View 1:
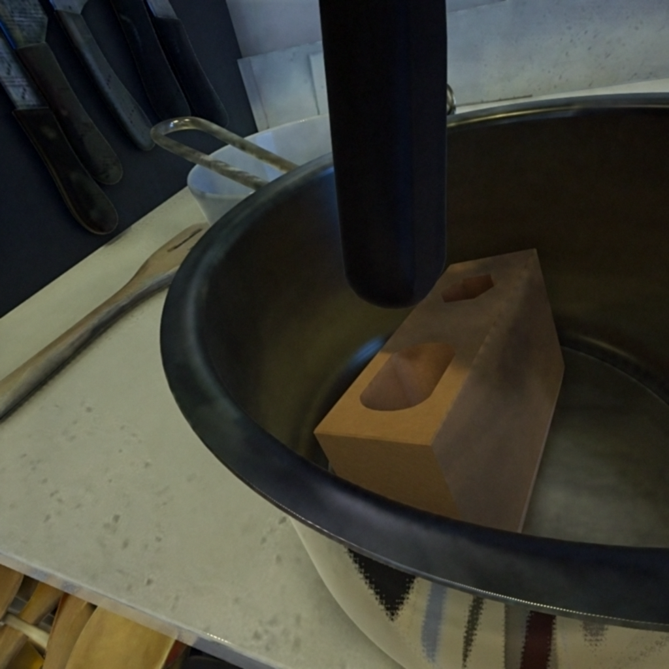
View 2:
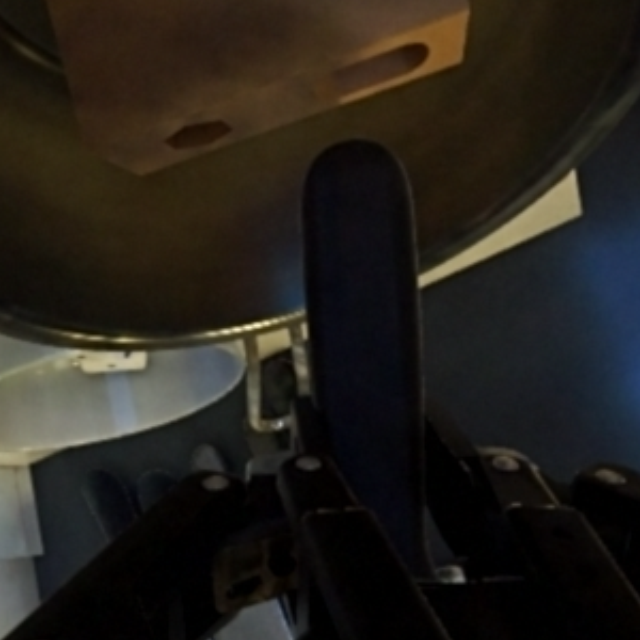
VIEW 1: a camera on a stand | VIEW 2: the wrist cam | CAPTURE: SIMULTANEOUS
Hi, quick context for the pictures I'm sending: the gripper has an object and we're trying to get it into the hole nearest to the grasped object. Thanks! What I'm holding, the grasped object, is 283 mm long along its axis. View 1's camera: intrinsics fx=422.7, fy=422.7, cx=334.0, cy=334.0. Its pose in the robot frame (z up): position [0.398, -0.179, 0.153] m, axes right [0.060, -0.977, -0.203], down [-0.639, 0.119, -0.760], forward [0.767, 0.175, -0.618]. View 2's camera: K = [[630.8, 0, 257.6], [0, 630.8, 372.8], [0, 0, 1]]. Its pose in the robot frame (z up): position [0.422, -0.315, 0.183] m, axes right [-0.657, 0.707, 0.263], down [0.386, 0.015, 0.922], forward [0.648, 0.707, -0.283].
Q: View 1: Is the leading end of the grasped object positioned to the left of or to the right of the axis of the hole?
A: Right

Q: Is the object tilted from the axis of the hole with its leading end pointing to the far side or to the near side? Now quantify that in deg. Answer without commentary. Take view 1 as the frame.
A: Far side, 2°

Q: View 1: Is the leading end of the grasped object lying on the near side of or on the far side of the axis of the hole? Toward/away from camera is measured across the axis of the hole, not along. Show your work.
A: View 1: leading end at [398, 305], hole at [408, 373]
View 2: leading end at [351, 145], hole at [371, 72]
Let g be the gap along the axis, d the offset away from view 1's camera, and s the offset to the right in view 1
s ≈ 4.4 mm
In view 1 it looks 18.1 mm out along the axis: 0.87 g + 0.5 d - 0.01 s = 18.1
In view 2 it looks -9.6 mm across the axis (right is positive): -0.81 d - 0.58 s = -9.6
Solving: g = 15.9 mm, d = 8.7 mm
So: Far side

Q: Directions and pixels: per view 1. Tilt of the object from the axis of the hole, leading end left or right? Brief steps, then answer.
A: Leading end at [398, 305]
50 mm back along its center line: [384, 98]
If it were straight, that would be at [324, 117]
The difference has a component of 62.8 px right
At about 4.5 px/mm, that's 62.8 / 4.5 = 14.0 mm
Its tail end leans asin(14.0 / 50) = 16° that way, so its leading end points left
So: Left

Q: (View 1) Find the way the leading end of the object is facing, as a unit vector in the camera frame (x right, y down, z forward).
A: [0.12, 0.90, 0.41]

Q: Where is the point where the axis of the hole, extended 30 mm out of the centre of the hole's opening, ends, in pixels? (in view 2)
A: [398, 183]

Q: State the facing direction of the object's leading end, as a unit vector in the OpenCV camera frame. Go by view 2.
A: [-0.04, -0.99, 0.15]

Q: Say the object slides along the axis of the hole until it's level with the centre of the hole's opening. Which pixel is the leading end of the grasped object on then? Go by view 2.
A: [336, 87]

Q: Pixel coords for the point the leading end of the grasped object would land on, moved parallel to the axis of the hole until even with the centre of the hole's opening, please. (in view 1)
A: [417, 354]

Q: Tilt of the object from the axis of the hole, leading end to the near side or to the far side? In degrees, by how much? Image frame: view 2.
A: Far side, 14°

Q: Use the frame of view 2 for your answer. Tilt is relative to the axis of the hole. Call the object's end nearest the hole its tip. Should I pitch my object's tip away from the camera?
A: No.
